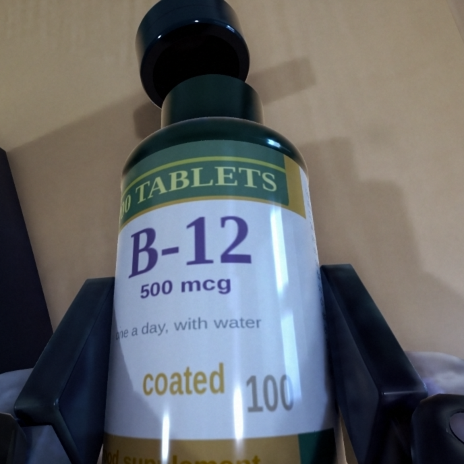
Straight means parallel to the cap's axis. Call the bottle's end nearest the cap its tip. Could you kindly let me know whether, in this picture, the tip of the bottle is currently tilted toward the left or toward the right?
The tip is tilted toward the right.

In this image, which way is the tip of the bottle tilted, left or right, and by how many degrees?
Right, 10 degrees

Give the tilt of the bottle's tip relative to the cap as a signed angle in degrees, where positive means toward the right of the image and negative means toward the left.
+10°

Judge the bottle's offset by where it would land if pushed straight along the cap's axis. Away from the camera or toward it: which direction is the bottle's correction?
Away from the camera.

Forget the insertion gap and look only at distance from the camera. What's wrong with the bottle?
Too close to the camera.
